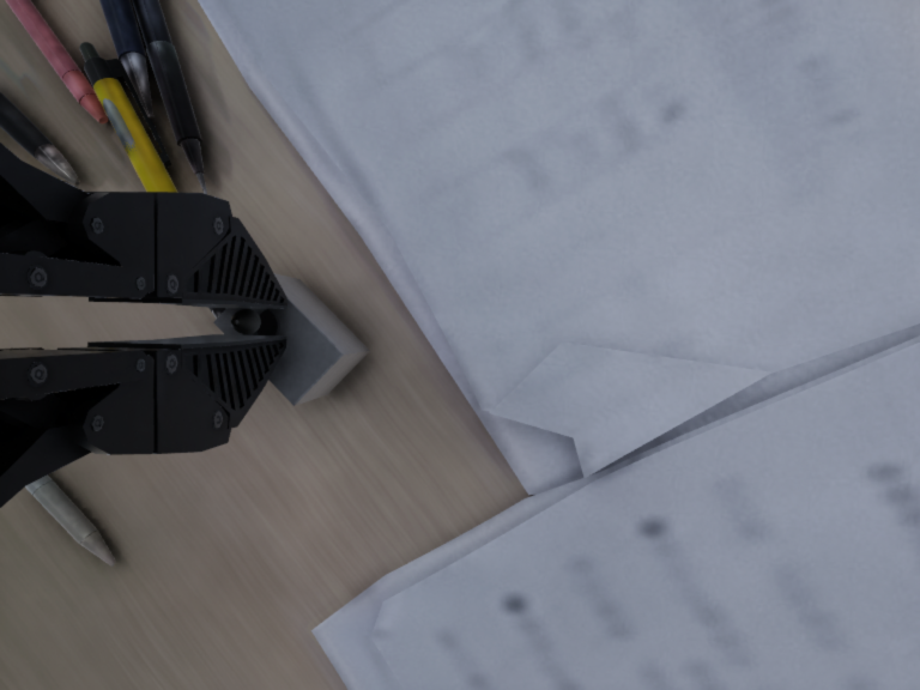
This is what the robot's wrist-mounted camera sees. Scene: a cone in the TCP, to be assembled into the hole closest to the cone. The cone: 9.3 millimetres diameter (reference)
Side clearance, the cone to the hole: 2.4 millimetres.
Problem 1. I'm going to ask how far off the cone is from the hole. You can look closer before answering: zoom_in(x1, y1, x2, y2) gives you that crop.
zoom_in(170, 260, 300, 390)
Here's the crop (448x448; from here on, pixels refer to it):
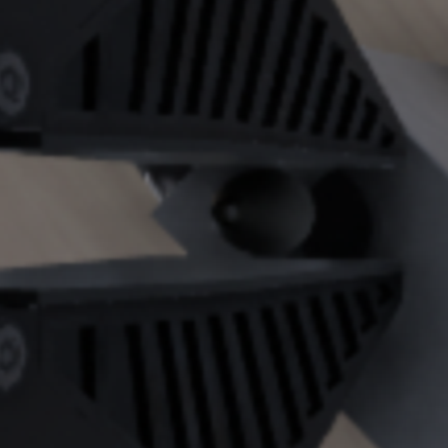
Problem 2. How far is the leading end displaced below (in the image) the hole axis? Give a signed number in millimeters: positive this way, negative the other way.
-1.5
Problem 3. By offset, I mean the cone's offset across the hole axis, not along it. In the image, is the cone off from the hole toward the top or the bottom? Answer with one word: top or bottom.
top
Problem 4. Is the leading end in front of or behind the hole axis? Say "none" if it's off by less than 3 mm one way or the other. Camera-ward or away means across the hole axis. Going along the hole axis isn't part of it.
behind
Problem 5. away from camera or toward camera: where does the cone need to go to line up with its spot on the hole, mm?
toward camera, 3.6 mm
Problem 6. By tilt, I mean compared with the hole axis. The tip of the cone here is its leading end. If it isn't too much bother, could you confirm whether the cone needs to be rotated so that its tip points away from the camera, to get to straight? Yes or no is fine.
No
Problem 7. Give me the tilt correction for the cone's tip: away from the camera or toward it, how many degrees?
Toward the camera, 16°
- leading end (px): [267, 212]
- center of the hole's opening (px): [308, 226]
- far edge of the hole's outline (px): [244, 225]
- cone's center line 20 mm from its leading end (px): [225, 212]
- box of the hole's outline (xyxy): [245, 160, 371, 292]
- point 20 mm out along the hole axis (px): [210, 225]
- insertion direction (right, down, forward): [0.11, -0.03, 0.99]
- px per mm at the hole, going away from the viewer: 9.1
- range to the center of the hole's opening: 21.7 cm
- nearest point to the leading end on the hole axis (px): [300, 226]
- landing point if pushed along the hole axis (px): [275, 212]
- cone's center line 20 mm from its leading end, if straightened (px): [165, 209]
